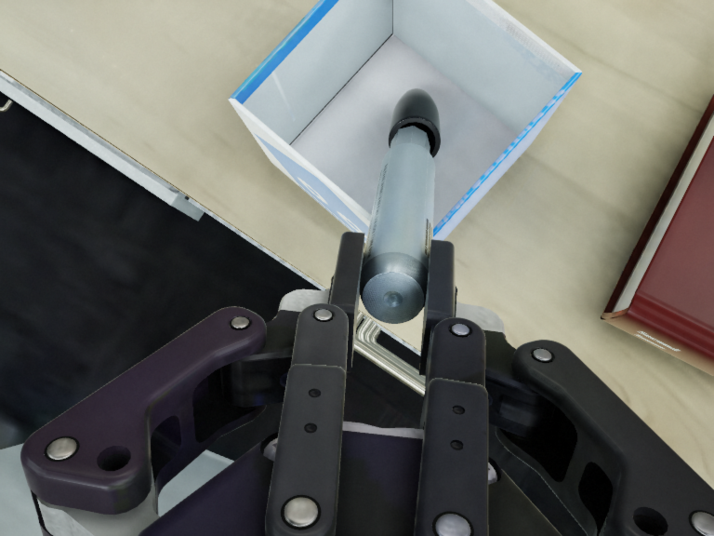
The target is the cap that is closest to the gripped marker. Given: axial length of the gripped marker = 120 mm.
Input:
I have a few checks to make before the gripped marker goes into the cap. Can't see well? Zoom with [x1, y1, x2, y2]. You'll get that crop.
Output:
[350, 80, 480, 210]
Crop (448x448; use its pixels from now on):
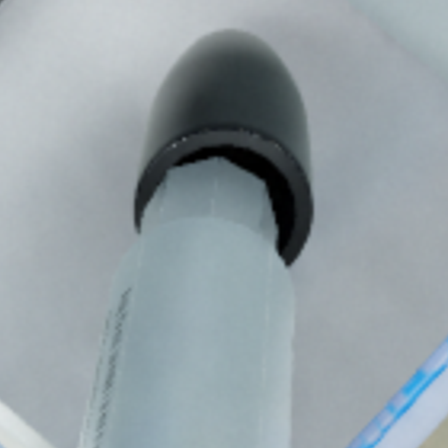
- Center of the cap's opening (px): (223, 214)
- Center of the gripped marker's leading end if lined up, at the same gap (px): (222, 221)
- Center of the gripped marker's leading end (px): (210, 220)
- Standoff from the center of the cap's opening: 2.5 mm
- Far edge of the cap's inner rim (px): (218, 281)
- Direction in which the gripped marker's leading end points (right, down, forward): [0.11, -0.52, 0.85]
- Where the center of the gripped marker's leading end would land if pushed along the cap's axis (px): (210, 212)
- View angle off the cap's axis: 22°
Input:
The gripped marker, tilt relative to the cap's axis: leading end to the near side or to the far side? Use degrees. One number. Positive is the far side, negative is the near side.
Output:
+1
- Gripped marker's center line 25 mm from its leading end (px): (200, 301)
